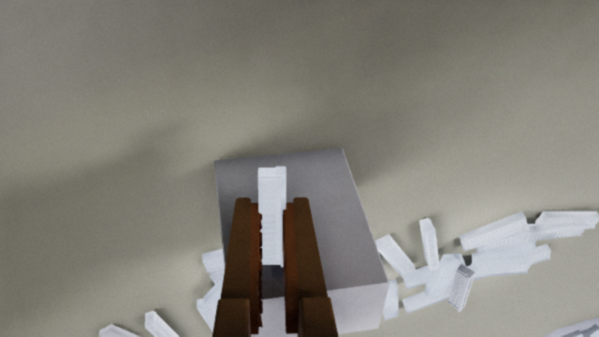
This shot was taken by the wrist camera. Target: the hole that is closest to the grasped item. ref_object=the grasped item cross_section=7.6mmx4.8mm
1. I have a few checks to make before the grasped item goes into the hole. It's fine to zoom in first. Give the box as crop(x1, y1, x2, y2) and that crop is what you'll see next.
crop(220, 150, 370, 300)
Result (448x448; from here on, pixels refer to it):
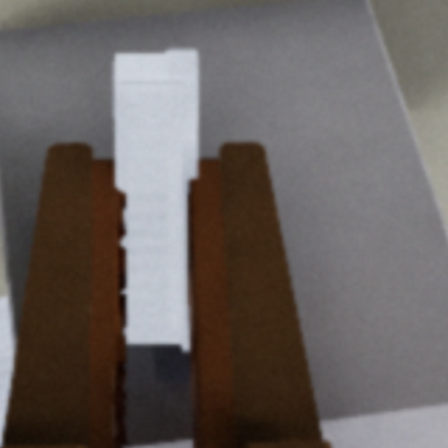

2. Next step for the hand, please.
Tilt the grasped item's rear end 16.5° closer to the camera, pivoting on its leading end. Turn it 8.6° counterclockwise, as seen from its rear end. Shift the grasped item 4.5 mm right. Then push it straight in.

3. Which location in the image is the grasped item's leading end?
(157, 336)

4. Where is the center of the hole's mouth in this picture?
(201, 351)

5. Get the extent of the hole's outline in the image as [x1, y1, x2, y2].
[148, 316, 256, 386]

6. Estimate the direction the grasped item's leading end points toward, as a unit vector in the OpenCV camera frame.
[-0.02, 0.88, 0.47]

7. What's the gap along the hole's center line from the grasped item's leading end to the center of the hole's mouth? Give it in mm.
2.0 mm

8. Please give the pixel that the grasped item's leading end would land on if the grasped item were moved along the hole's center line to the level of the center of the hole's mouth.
(157, 348)
